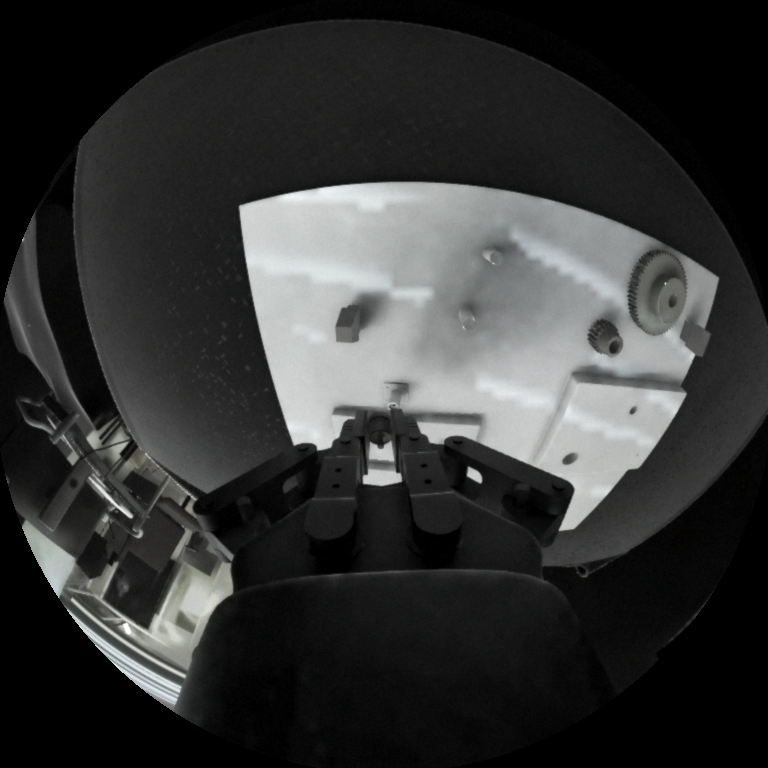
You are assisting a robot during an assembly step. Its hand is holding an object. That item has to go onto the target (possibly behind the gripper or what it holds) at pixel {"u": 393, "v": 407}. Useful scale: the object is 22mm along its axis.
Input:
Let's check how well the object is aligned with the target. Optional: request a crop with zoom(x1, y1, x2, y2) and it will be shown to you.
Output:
zoom(330, 360, 430, 460)
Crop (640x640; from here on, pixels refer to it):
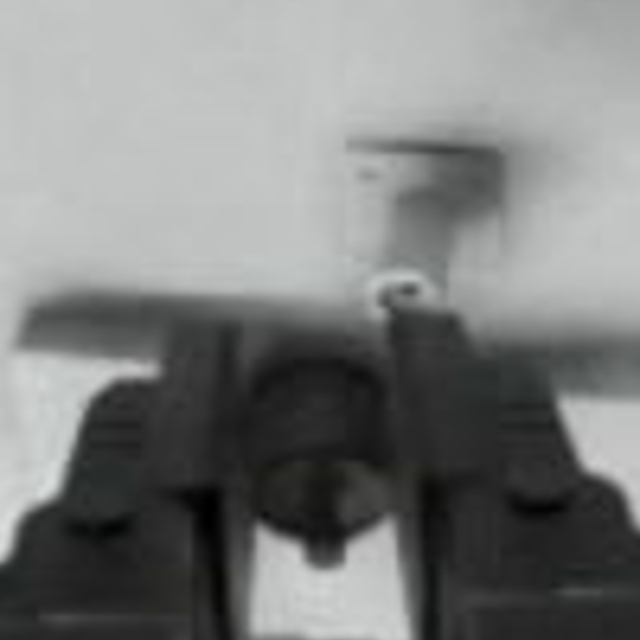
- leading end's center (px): (317, 386)
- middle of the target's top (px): (406, 301)
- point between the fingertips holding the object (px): (320, 446)
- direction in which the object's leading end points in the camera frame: [-0.04, -0.58, 0.81]
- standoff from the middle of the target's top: 20.1 mm
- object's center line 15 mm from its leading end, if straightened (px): (292, 498)
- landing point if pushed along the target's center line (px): (346, 257)
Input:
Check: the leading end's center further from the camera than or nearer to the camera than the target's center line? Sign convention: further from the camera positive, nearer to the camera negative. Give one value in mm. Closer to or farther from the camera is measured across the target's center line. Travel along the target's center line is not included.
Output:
-4.3
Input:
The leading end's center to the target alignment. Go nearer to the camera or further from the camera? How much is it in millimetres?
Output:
4.3 mm further
